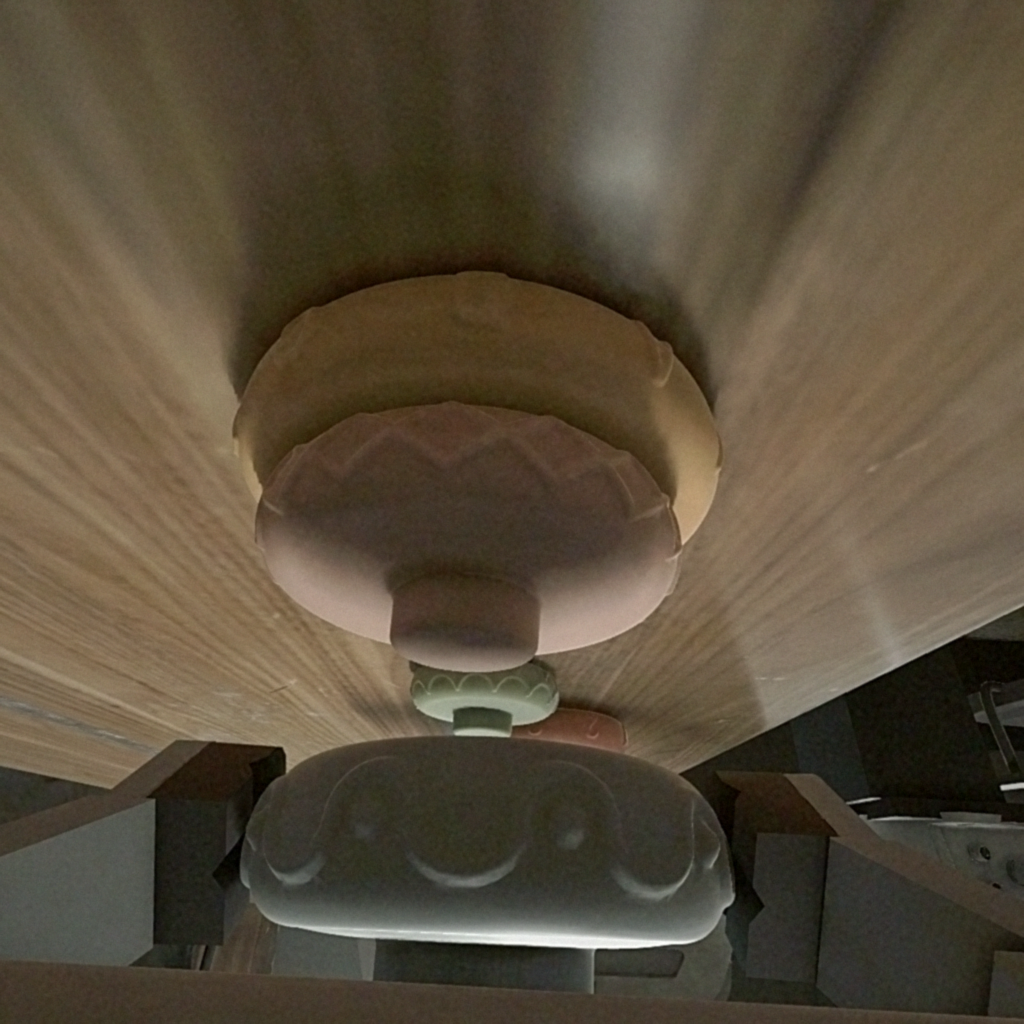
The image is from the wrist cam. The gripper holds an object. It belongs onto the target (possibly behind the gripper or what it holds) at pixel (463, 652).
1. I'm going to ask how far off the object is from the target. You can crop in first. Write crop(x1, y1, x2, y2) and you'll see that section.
crop(210, 454, 780, 1024)
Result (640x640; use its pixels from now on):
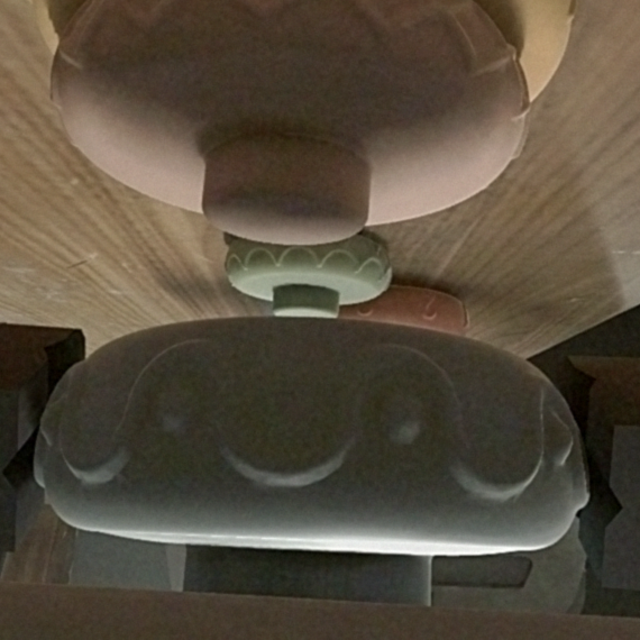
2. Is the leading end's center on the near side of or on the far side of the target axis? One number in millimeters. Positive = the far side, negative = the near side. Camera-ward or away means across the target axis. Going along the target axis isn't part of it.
-7.3
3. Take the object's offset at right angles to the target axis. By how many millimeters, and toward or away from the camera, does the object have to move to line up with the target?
7.3 mm away from the camera.
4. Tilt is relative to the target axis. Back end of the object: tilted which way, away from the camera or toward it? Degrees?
Toward the camera, 5°
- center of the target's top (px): (284, 222)
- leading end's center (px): (318, 371)
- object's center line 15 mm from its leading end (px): (310, 515)
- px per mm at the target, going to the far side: 2.1
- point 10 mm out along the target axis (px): (278, 289)
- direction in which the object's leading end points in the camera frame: [0.04, -0.80, 0.60]
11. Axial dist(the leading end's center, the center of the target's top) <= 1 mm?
no
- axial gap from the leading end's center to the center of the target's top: 21.2 mm
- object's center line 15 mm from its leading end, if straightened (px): (310, 514)
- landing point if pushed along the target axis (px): (327, 209)
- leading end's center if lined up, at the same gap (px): (270, 375)
